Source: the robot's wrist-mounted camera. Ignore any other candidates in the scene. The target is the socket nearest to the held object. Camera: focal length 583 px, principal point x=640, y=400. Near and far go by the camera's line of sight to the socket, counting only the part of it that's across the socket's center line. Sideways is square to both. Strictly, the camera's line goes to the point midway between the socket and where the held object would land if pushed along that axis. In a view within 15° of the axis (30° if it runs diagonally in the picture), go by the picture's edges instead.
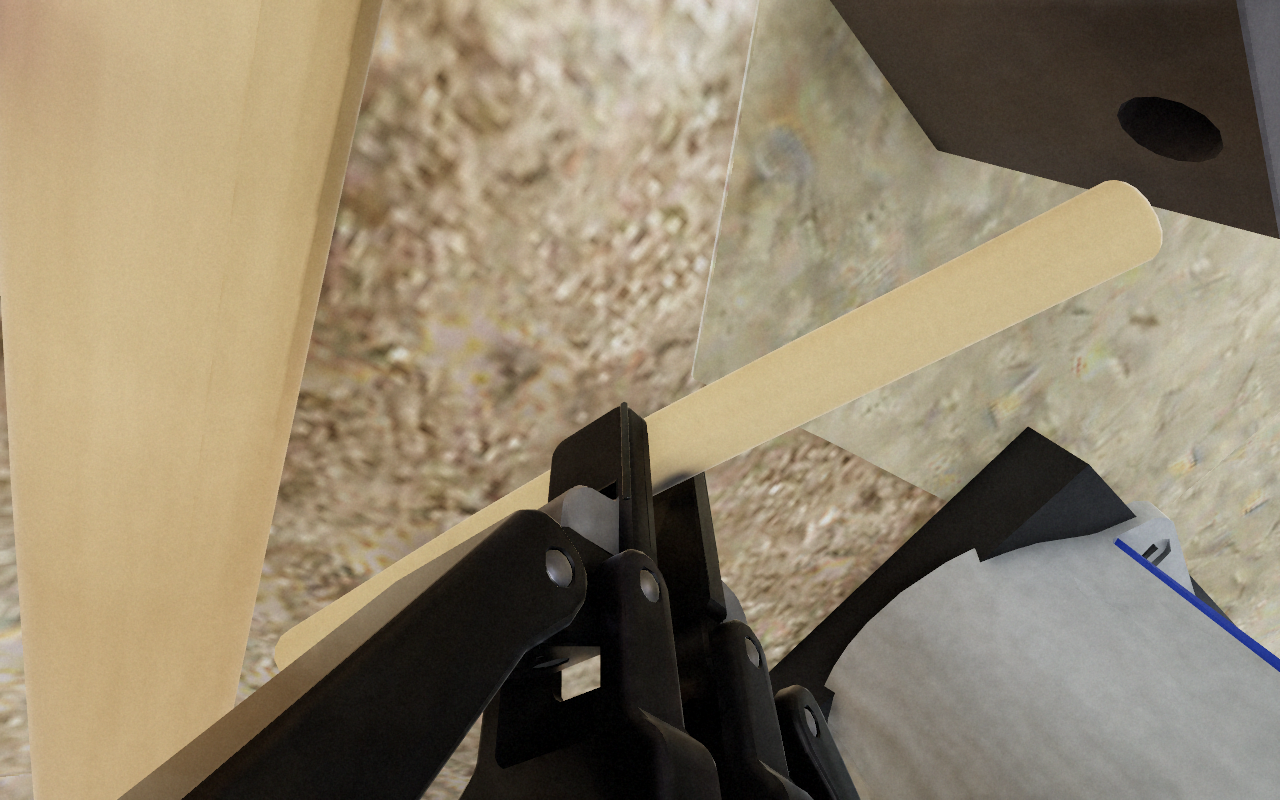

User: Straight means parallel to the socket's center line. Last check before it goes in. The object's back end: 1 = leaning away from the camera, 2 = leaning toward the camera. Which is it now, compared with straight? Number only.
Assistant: 1
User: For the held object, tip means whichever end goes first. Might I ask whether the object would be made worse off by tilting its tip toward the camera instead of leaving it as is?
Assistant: Yes
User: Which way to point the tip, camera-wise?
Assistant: Away from the camera.
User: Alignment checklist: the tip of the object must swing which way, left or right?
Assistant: left
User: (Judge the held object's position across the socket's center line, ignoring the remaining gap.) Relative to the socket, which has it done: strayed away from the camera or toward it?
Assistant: toward
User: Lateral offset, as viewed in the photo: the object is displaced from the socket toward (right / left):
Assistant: Right
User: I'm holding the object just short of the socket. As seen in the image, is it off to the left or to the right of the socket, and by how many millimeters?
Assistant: To the right, 5.2 mm
